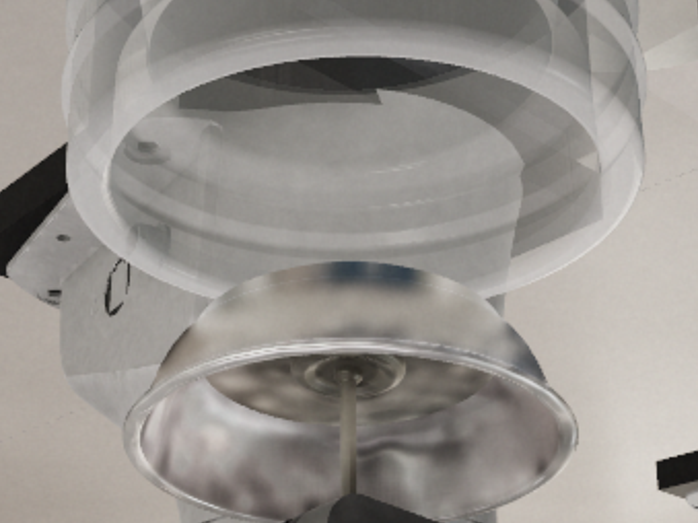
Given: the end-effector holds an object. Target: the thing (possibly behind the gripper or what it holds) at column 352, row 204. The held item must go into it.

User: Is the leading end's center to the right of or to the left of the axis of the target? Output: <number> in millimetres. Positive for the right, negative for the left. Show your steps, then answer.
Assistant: Leading end at (348, 329), target at (352, 204)
Gap along the axis ≈ 12.5 mm
Pushed straight in, it lands at (347, 226)
Its miss has a component of 5.5 px to the left
Scale that way ≈ 9.03 px/mm
Offset = 5.5 / 9.03 = 0.6 mm
Answer: -0.6
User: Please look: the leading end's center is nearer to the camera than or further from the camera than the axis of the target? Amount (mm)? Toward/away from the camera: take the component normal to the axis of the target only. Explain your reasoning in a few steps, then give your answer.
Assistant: Leading end at (348, 329), target at (352, 204)
Gap along the axis ≈ 12.5 mm
Pushed straight in, it lands at (347, 226)
Its miss has a component of 22.4 px further from the camera
Scale that way ≈ 4.31 px/mm
Offset = 22.4 / 4.31 = 5.2 mm
Answer: 5.2 mm further
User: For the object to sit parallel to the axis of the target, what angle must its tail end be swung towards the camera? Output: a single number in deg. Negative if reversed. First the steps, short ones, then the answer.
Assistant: If it were straight, the object would be seen about 67° from end-on
It's seen about 61° from end-on
Its tail end leans 67 - 61 = 6° nearer to the camera, so its leading end points further from the camera
Answer: -6
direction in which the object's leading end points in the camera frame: [0.02, -0.91, 0.42]
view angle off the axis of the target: 61°
